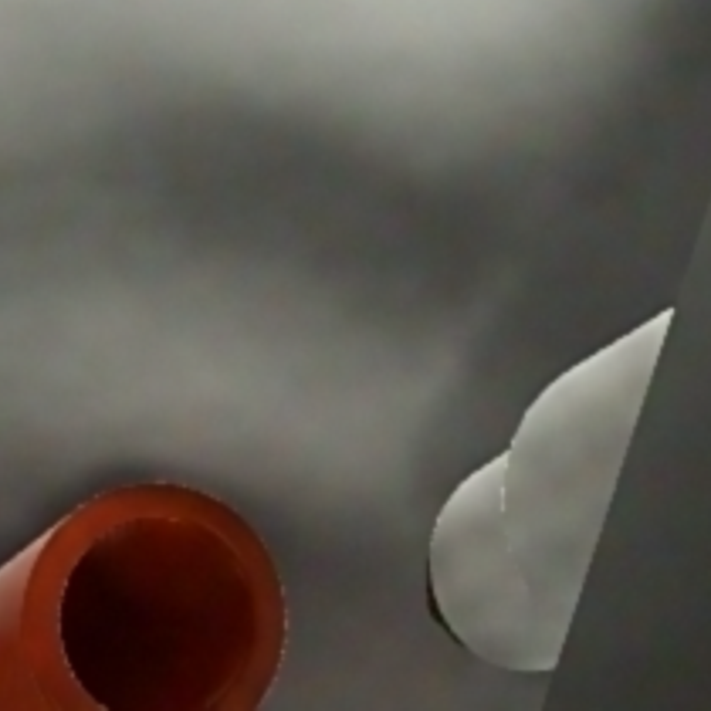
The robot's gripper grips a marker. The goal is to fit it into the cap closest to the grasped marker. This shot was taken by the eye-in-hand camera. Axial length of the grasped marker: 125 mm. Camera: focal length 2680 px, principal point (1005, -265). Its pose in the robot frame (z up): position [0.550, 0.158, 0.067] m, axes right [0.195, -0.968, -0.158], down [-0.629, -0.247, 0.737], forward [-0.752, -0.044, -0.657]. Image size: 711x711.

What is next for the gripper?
Swing the marker's tail end 7° away from the camera, pivoting on its leading end. Shift the marker 0.69 cm up in the image and 0.53 cm toward the camera. Then push it straight in.
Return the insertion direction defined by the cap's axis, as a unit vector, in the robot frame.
[-0.89, 0.46, 0.00]
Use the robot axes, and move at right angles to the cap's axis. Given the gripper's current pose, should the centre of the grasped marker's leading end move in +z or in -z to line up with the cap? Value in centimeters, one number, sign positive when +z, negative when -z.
-0.08
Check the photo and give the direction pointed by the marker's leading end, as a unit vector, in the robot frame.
[-0.92, 0.38, -0.08]
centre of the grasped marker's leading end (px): (437, 608)
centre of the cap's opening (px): (161, 617)
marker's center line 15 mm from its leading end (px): (547, 553)
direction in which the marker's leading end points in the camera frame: [-0.54, 0.43, 0.73]
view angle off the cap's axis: 26°
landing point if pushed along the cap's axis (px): (283, 684)
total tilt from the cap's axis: 7°
